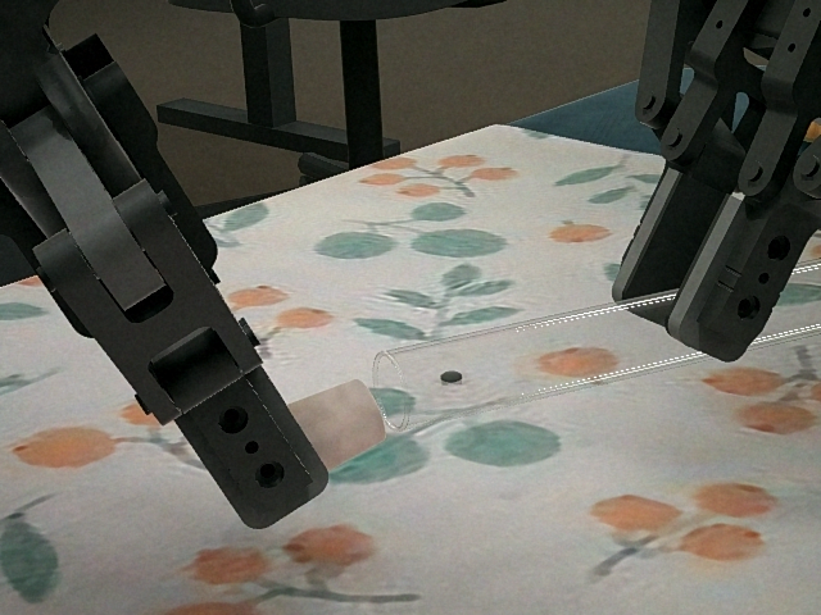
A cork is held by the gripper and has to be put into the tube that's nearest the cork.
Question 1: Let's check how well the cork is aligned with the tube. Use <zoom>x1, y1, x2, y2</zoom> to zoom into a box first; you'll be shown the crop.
<zoom>270, 300, 440, 470</zoom>
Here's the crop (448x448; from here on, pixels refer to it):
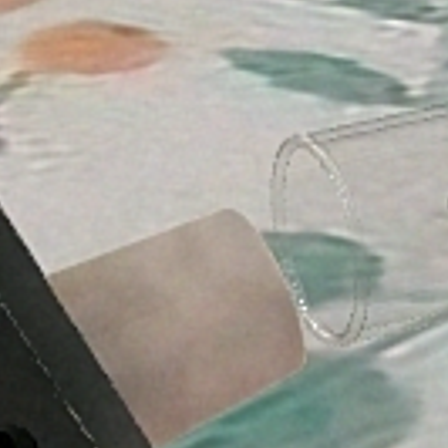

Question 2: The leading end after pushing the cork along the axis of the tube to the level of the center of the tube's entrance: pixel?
(341, 270)

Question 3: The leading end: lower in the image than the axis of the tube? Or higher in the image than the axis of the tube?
lower

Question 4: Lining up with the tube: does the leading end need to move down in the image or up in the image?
up

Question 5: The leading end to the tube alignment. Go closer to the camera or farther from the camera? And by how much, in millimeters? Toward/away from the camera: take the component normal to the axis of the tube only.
5 mm farther

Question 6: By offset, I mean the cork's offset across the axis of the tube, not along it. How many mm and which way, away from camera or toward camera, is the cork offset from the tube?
5 mm toward the camera.

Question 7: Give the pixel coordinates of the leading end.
(266, 287)

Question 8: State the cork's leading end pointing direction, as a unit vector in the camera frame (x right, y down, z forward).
[0.88, -0.39, 0.28]

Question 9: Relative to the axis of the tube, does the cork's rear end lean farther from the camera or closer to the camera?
farther

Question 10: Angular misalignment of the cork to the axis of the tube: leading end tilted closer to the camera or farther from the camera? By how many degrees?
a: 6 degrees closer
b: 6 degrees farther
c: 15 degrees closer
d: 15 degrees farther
a

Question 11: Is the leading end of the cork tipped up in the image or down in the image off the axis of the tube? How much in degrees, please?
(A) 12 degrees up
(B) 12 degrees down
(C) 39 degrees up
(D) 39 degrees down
A

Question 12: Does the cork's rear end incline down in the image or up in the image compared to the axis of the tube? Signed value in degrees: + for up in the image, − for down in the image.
-12

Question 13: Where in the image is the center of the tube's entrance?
(313, 242)

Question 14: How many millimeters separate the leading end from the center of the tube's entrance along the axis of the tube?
7 mm

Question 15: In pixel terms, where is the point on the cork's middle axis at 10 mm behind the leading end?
(166, 333)

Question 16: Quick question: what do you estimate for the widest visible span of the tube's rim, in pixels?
192

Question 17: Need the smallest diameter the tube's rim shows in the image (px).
68

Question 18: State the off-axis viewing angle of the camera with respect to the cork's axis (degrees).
76
